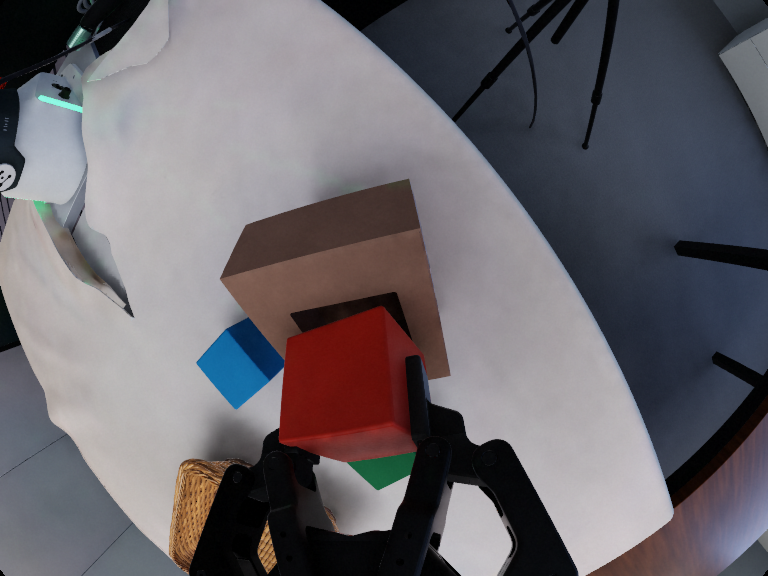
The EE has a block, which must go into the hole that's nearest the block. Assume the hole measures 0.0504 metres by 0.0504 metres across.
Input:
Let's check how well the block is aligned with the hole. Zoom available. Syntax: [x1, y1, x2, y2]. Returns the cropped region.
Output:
[210, 220, 460, 470]
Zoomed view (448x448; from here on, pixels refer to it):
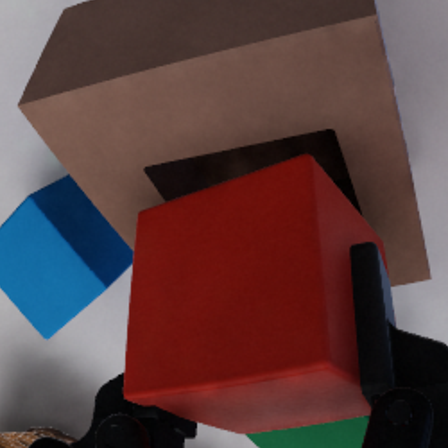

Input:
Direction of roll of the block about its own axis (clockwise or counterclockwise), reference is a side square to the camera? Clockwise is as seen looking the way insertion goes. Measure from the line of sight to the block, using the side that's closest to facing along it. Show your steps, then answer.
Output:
Across its leading end, its midline runs from (190, 249) to (351, 200)
Square to the camera, that would run from (174, 229) to (358, 223)
So it's rolled about 28° counterclockwise
Answer: counterclockwise

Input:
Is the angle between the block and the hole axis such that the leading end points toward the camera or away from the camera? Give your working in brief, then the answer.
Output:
If it were straight, the block would be seen about 54° from end-on
It's seen about 60° from end-on
Its rear end leans 60 - 54 = 6° away from the camera, so its leading end points toward the camera
Answer: toward

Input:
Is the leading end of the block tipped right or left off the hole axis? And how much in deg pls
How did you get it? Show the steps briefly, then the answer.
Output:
Leading end at (266, 227)
30 mm back along its center line: (270, 332)
If it were straight, that would be at (265, 328)
The difference has a component of 5.4 px right
At about 4.17 px/mm, that's 5.4 / 4.17 = 1.3 mm
Its rear end leans asin(1.3 / 30) = 2° that way, so its leading end points left
Answer: left, 2°

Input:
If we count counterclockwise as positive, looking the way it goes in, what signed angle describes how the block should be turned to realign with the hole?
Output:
-11°

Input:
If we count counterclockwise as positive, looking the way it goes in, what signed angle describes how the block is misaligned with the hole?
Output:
11°

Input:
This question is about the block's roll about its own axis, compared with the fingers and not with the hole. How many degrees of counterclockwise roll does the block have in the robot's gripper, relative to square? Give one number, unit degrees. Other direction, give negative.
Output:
10
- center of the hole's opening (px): (264, 209)
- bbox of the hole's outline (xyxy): [141, 127, 371, 268]
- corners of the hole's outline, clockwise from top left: (141, 167), (333, 127), (371, 242), (213, 268)
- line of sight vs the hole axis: 53°
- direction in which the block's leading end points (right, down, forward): [-0.07, -0.76, 0.65]

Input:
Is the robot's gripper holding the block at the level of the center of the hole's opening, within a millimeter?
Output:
no
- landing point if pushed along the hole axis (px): (266, 209)
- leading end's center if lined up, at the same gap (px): (264, 227)
